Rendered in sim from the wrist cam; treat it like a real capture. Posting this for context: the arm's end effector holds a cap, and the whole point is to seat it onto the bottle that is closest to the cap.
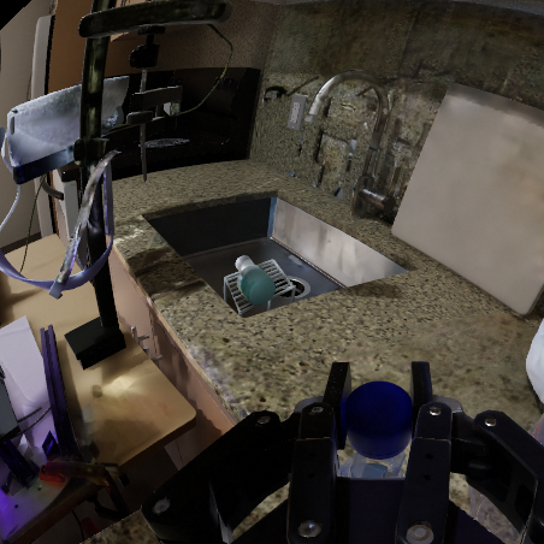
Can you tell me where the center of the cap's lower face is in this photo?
(379, 431)
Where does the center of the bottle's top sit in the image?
(382, 452)
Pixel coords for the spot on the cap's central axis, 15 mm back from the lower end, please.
(379, 412)
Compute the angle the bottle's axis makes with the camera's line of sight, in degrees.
40°
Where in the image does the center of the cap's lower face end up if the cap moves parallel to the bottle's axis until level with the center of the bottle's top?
(374, 448)
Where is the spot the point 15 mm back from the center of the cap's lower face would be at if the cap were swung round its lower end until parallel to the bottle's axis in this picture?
(387, 408)
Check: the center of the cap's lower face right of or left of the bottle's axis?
left
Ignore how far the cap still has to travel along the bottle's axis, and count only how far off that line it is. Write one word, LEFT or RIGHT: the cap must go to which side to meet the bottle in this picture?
RIGHT
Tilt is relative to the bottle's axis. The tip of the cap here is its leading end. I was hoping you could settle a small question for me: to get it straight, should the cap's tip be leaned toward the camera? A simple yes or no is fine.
Yes
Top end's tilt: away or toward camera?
toward
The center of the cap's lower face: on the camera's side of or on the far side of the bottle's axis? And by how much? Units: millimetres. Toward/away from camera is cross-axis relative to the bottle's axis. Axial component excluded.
far side, 1 mm
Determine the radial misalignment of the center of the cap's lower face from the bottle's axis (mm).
4 mm
